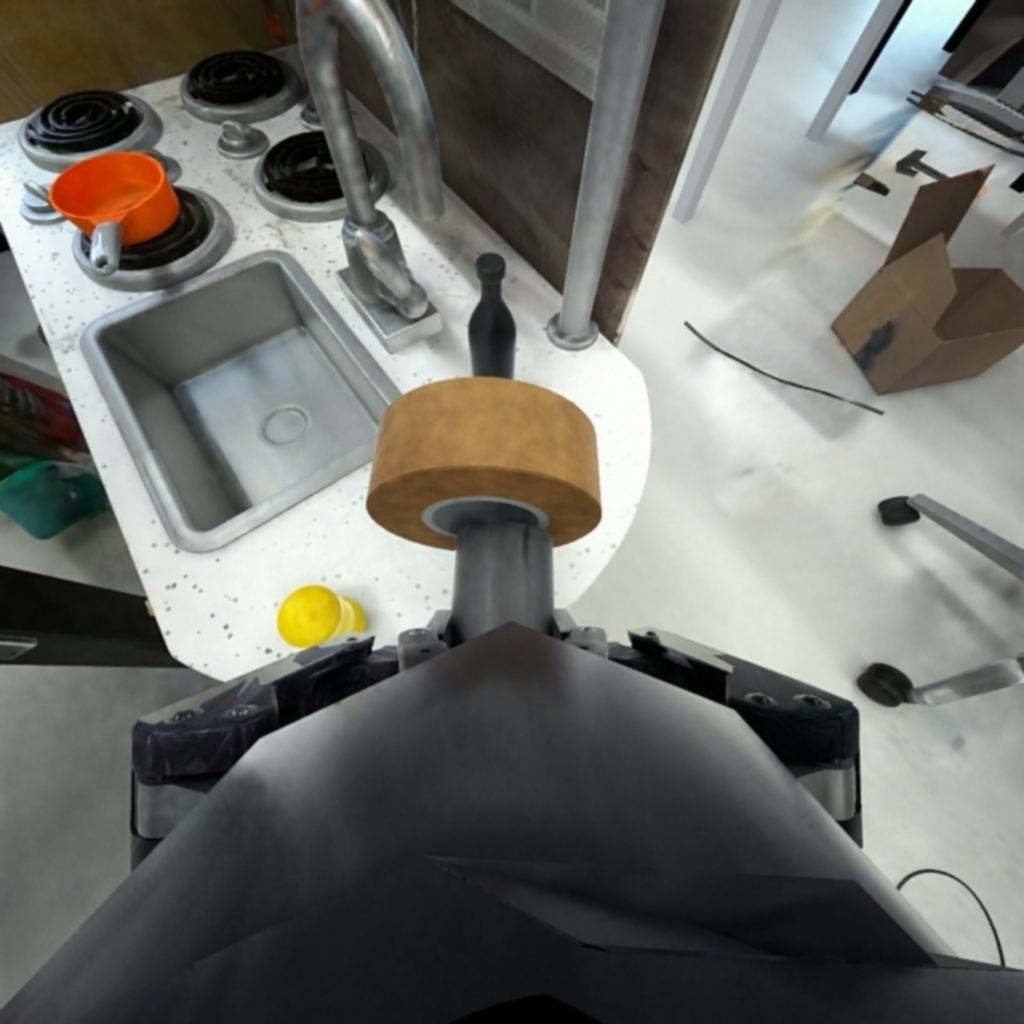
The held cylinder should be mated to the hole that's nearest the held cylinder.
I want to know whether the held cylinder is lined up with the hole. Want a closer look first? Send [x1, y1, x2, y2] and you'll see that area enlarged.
[370, 450, 590, 670]
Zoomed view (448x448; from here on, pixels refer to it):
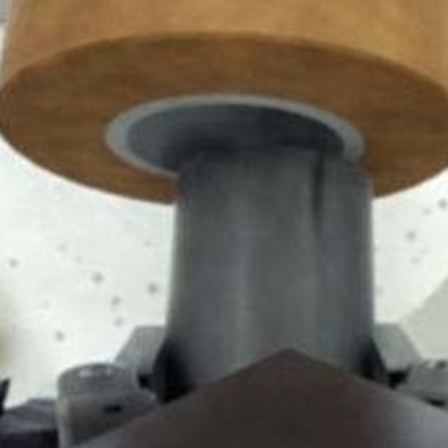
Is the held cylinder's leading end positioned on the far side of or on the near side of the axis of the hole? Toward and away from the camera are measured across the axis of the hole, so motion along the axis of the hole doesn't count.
Far side
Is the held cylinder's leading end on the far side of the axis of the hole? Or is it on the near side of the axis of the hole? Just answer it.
Far side
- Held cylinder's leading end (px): (274, 180)
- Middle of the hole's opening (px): (235, 147)
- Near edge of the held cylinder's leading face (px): (278, 144)
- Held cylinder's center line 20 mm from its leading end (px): (272, 269)
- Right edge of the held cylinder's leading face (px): (371, 183)
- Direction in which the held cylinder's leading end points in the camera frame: [0.01, -0.92, 0.38]
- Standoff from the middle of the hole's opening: 0.15 cm
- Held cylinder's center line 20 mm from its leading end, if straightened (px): (272, 269)
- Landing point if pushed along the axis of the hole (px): (274, 173)
